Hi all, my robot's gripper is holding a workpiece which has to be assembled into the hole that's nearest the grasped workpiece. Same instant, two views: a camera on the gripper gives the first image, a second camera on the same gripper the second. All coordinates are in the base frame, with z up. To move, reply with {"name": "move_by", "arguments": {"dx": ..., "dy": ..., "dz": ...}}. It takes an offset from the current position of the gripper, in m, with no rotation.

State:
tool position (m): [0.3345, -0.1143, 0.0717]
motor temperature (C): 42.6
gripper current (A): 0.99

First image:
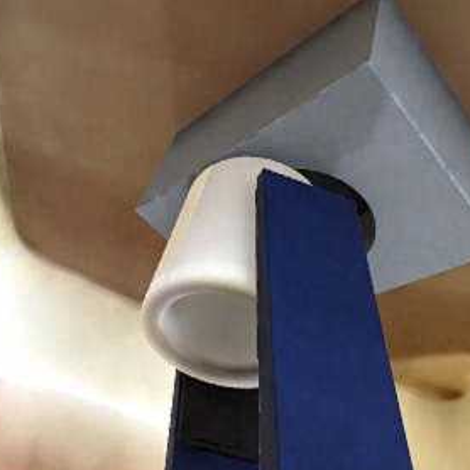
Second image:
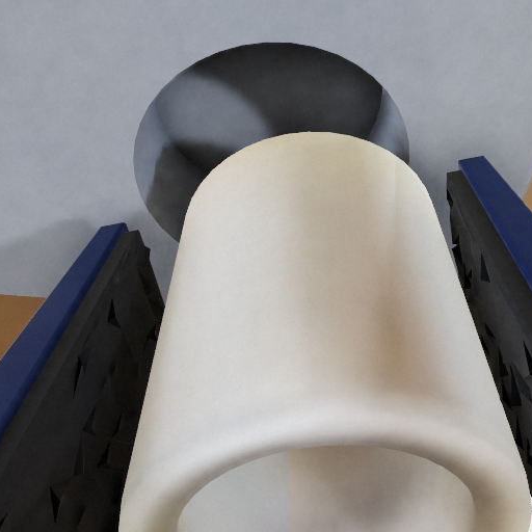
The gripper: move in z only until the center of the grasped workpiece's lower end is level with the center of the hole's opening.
{"name": "move_by", "arguments": {"dx": 0.0000, "dy": 0.0000, "dz": -0.0010}}
